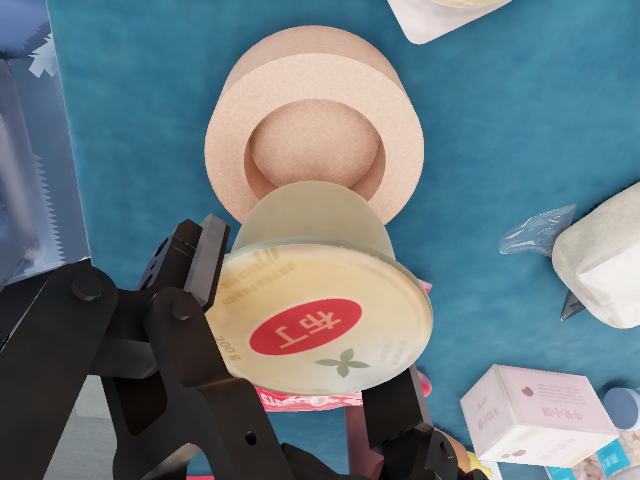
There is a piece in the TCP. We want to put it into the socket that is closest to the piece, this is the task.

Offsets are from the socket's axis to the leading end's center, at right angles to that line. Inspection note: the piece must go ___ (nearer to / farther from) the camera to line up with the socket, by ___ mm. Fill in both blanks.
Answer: Nearer to, 12.3 mm
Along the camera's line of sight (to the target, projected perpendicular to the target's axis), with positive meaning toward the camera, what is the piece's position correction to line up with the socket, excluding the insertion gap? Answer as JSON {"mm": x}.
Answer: {"mm": 12.3}
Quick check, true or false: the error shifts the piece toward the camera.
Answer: False
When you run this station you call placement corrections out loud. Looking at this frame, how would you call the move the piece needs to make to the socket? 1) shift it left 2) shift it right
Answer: 2
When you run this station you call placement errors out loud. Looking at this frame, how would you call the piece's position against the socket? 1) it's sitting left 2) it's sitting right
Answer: 1
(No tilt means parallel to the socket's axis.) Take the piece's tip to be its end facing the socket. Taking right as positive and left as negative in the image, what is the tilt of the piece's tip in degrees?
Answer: 3°
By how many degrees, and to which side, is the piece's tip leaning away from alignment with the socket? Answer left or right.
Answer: 3 degrees, right
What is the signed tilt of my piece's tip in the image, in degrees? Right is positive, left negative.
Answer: 3°
